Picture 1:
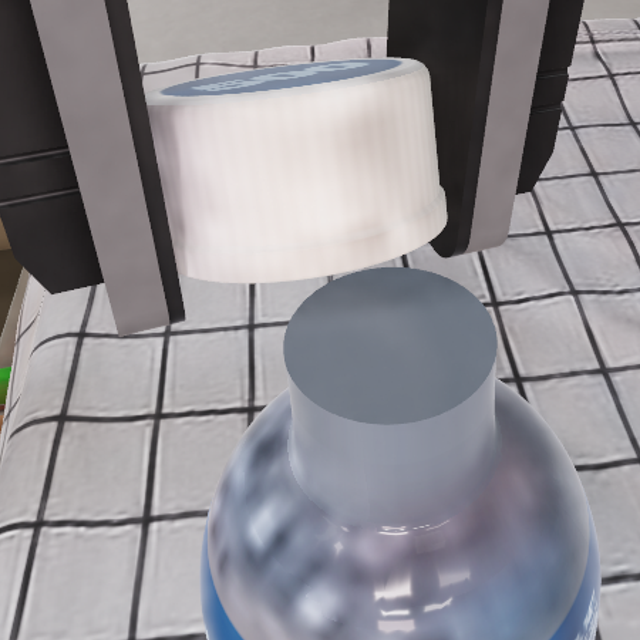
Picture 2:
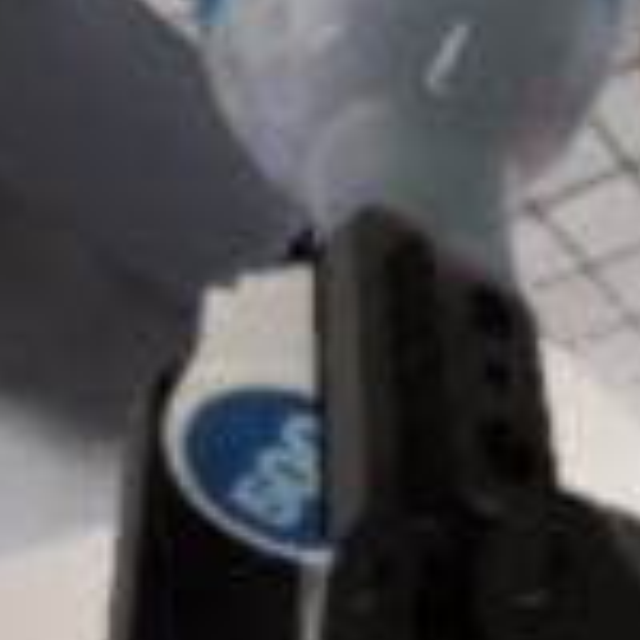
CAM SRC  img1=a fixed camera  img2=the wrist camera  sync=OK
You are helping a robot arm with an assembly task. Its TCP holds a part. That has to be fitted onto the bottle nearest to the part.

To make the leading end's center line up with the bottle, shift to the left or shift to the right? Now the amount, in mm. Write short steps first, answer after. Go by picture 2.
Leading end at (333, 372), bottle at (415, 288)
Gap along the axis ≈ 12.3 mm
Pushed straight on, it lands at (334, 287)
Its miss has a component of 80.6 px to the left
Scale that way ≈ 8.07 px/mm
Offset = 80.6 / 8.07 = 10.0 mm
So: 10.0 mm right
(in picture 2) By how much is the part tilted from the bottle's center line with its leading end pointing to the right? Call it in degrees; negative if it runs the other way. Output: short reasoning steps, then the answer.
Leading end at (333, 372)
10 mm back along its center line: (309, 429)
If it were straight, that would be at (331, 448)
The difference has a component of 21.7 px to the left
At about 8.8 px/mm, that's 21.7 / 8.8 = 2.5 mm
Its rear end leans asin(2.5 / 10) = 14° that way, so its leading end points to the right
So: 14
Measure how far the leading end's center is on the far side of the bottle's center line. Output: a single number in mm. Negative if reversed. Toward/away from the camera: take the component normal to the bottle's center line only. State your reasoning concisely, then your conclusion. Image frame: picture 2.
Picture 2: leading end at (333, 372), bottle at (415, 288)
Picture 1: leading end at (307, 233), bottle at (389, 338)
Let g be the gap along the axis, d the offset away from picture 2's camera, and s the offset to the right in picture 2
s ≈ -10.0 mm
In picture 2 it looks 9.8 mm out along the axis: 0.83 g + 0.56 d + 0.02 s = 9.8
In picture 1 it looks 12.0 mm out along the axis: 0.68 g - 0.64 d - 0.35 s = 12.0
Solving: g = 12.2 mm, d = -0.3 mm
So: -0.3
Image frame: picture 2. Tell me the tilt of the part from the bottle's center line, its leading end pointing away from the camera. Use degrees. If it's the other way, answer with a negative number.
18
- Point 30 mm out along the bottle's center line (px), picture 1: (379, 114)
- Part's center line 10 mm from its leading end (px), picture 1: (293, 143)
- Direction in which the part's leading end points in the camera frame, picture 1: [0.11, 0.93, 0.35]
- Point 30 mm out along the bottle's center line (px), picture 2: (420, 510)
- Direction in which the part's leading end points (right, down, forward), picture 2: [0.24, -0.65, 0.72]
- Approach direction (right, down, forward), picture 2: [-0.01, -0.87, 0.50]
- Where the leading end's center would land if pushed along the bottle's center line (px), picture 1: (317, 311)
